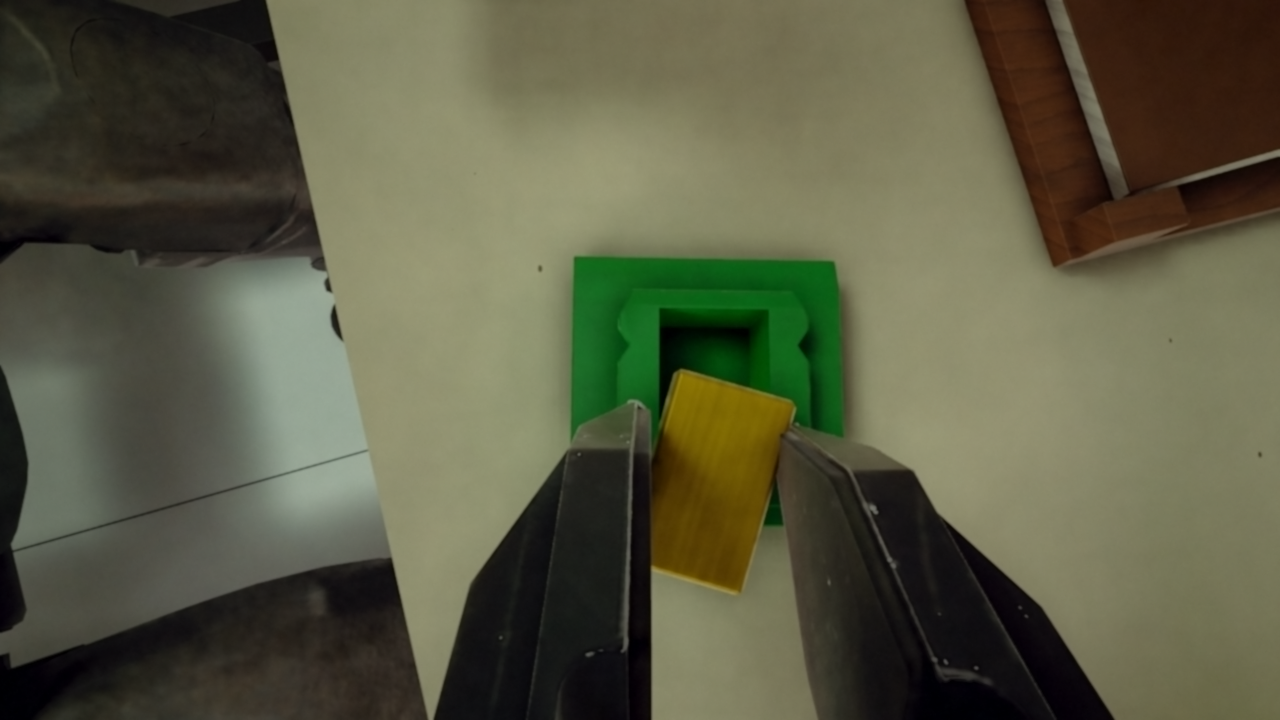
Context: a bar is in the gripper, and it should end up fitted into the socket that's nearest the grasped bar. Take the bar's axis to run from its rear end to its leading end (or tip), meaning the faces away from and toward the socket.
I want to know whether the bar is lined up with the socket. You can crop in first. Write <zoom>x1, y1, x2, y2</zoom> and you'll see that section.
<zoom>410, 130, 1000, 720</zoom>
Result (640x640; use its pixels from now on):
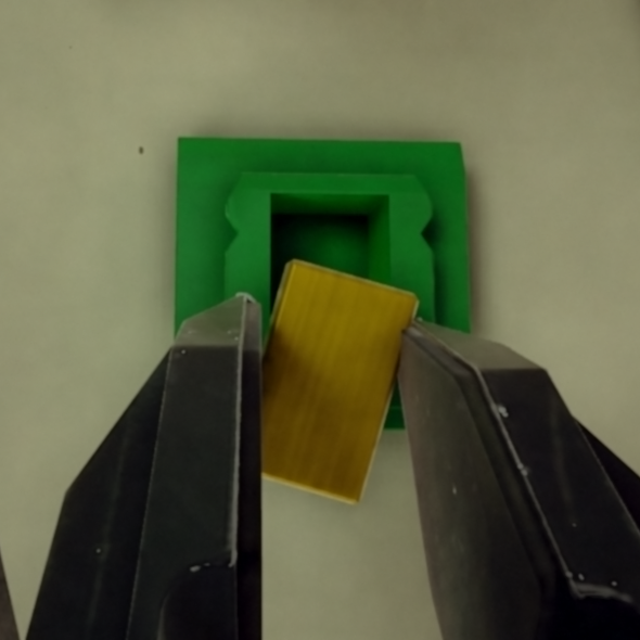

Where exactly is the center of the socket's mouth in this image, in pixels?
[330, 287]

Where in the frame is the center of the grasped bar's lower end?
[318, 367]

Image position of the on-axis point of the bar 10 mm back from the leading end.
[323, 377]

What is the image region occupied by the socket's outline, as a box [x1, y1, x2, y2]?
[269, 192, 393, 385]

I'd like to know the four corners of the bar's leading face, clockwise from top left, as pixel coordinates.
[287, 258], [402, 291], [348, 477], [234, 443]

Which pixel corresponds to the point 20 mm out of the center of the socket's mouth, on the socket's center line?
[354, 271]

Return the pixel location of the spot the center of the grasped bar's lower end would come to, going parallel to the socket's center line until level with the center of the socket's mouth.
[312, 367]

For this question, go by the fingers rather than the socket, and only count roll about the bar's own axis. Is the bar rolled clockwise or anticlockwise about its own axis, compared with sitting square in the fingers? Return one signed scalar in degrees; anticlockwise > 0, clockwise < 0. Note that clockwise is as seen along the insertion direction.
-16

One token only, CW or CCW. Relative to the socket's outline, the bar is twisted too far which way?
CW

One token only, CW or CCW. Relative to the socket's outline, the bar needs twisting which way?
CCW

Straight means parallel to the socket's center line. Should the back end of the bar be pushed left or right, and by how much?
Right, 4°

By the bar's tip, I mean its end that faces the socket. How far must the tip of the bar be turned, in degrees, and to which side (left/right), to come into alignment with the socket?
4 degrees, left

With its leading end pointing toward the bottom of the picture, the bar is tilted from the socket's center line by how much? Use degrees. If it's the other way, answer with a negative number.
-8

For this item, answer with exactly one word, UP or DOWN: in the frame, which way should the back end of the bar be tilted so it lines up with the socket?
UP

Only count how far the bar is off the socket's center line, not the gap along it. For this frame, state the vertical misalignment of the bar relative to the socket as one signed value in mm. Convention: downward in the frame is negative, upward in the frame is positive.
-11.4 mm

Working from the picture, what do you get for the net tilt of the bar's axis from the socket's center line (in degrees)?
9 deg
